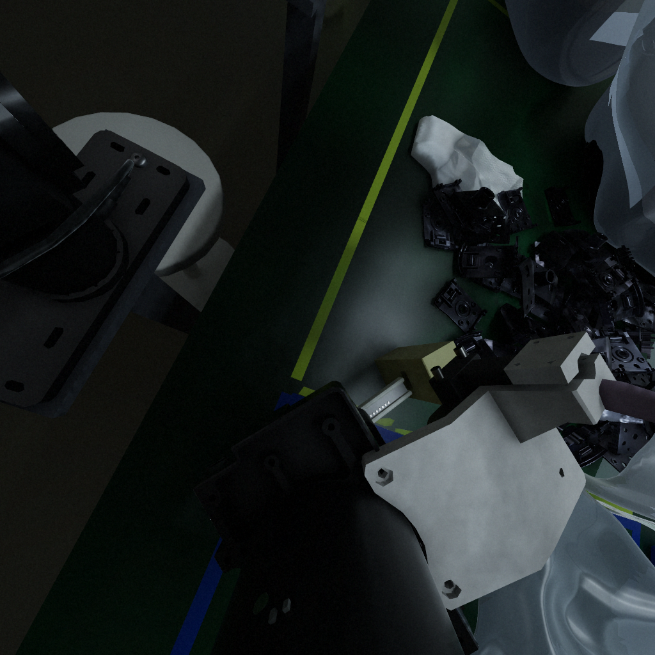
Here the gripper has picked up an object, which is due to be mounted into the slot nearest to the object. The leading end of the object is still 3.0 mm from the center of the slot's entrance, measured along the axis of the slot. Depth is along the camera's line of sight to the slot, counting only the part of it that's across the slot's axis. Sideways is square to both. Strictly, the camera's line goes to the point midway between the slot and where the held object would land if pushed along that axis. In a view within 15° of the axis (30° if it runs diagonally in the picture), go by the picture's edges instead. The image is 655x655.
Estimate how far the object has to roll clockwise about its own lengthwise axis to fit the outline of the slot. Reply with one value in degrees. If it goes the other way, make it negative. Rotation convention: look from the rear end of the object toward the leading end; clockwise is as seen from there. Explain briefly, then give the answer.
Across its leading end, its midline runs from [401, 376] to [411, 393]
Matched to the slot, that would run from [401, 376] to [411, 393]
So it's rolled about 0°
Final answer: 0
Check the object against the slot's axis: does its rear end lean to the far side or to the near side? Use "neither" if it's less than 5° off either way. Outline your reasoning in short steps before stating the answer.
If it were straight, the object would be seen about 64° from end-on
It's seen about 67° from end-on
Its rear end leans 67 - 64 = 3° to the far side, so its leading end points to the near side
Final answer: neither
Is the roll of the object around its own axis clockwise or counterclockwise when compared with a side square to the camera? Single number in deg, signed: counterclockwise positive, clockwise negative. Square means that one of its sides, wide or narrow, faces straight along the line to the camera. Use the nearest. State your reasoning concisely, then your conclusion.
Across its leading end, its midline runs from [401, 376] to [411, 393]
Square to the camera, that would run from [399, 376] to [412, 393]
So it's rolled about 21° clockwise
Final answer: -21
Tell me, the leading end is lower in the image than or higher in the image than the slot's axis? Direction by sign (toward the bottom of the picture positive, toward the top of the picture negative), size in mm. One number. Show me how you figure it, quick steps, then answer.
Leading end at [406, 384], slot at [406, 380]
Gap along the axis ≈ 3.0 mm
Pushed straight in, it lands at [409, 383]
Its miss has a component of 3.5 px toward the bottom of the picture
Scale that way ≈ 1.35 px/mm
Offset = 3.5 / 1.35 = 2.6 mm
Final answer: 2.6
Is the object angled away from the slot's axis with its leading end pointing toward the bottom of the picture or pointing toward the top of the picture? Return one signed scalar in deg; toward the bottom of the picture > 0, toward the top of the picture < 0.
-5
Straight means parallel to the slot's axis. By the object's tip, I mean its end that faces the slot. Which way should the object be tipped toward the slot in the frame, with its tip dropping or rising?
dropping
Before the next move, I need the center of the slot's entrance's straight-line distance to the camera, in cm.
20.9 cm
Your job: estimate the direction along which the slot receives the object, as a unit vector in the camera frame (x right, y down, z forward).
[0.87, -0.40, 0.29]
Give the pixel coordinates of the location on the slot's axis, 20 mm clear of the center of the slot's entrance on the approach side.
[386, 392]
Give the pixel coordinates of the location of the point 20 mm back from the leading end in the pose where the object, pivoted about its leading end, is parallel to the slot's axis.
[385, 397]
